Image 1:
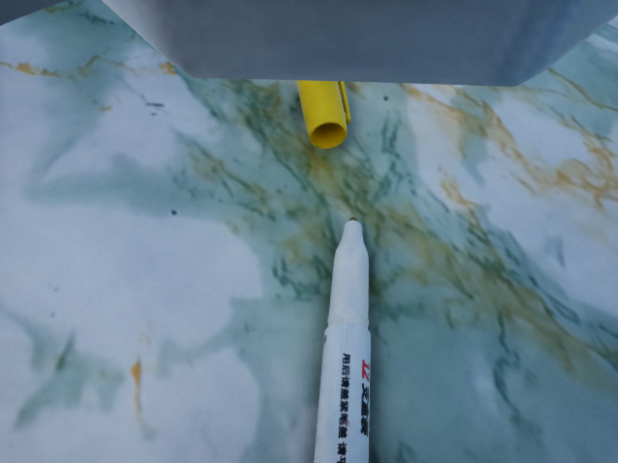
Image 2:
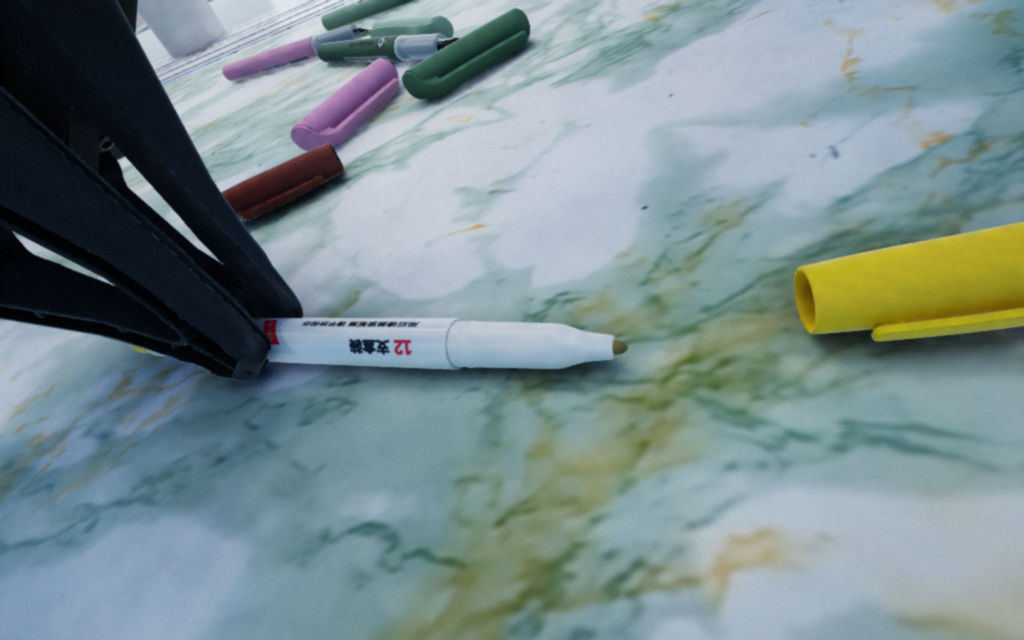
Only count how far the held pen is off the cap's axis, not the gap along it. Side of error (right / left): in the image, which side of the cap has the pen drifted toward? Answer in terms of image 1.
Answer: Right
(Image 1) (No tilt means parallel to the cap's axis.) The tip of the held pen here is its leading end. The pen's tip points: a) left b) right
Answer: b
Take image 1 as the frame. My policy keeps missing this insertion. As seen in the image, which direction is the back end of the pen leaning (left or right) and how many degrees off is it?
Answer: Left, 11.9 degrees
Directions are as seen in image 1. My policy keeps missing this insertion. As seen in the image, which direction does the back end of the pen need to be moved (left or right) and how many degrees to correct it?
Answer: Right, 11.9 degrees
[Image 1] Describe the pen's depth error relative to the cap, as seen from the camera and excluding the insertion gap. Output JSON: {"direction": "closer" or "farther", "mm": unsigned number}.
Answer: {"direction": "farther", "mm": 2.6}
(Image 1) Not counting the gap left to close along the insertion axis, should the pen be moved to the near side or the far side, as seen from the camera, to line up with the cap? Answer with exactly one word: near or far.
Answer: near
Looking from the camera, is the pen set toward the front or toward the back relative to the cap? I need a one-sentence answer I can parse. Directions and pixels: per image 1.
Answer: It is set toward the back.
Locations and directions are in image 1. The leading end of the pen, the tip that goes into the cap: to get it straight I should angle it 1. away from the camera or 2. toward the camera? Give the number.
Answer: 2
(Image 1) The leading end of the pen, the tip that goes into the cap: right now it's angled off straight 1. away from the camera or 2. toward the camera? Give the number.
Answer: 1
